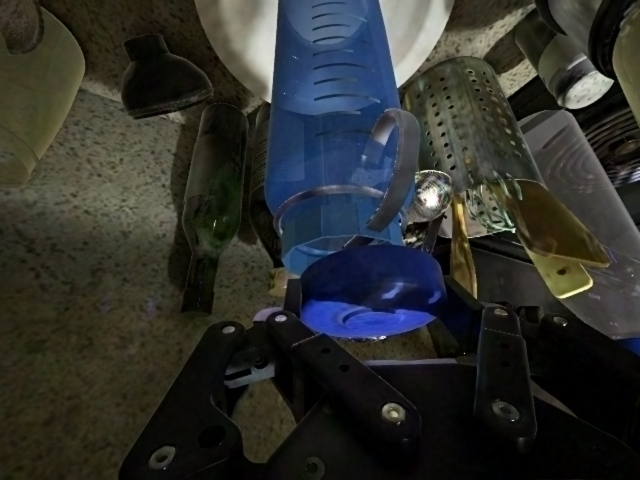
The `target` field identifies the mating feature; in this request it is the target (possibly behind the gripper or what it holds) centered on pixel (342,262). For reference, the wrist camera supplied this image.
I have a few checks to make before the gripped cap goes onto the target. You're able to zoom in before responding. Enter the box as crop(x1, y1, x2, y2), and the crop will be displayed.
crop(240, 140, 510, 410)
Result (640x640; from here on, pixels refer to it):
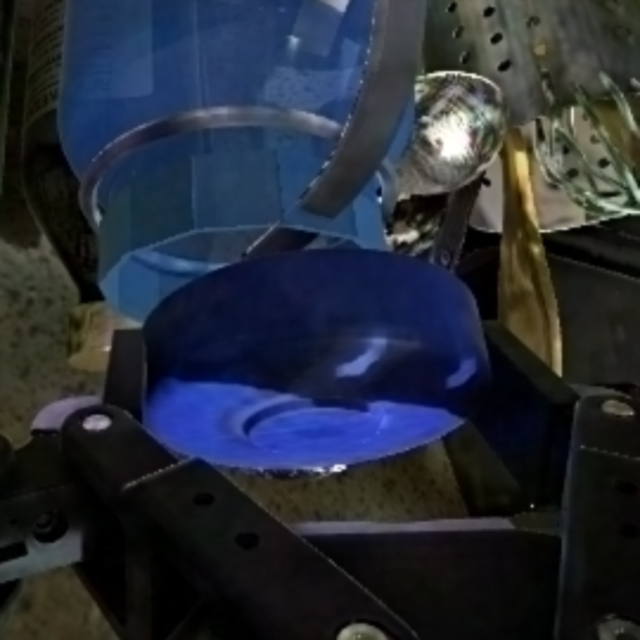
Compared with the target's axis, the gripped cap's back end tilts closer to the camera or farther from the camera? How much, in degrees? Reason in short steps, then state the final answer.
If it were straight, the gripped cap would be seen about 72° from end-on
It's seen about 63° from end-on
Its back end leans 72 - 63 = 9° closer to the camera, so its leading end points farther from the camera
Answer: 9° closer
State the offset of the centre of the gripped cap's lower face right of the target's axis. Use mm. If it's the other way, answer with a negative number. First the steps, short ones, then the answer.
Leading end at (305, 332), target at (242, 289)
Gap along the axis ≈ 11.6 mm
Pushed straight on, it lands at (300, 284)
Its miss has a component of 58.1 px right
Scale that way ≈ 4.33 px/mm
Offset = 58.1 / 4.33 = 13.4 mm
Answer: 13.4
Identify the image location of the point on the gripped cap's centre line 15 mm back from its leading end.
(313, 396)
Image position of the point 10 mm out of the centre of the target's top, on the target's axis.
(245, 330)
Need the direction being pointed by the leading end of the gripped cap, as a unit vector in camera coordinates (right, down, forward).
[-0.03, -0.82, 0.57]
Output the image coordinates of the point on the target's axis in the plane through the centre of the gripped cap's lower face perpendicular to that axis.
(245, 337)
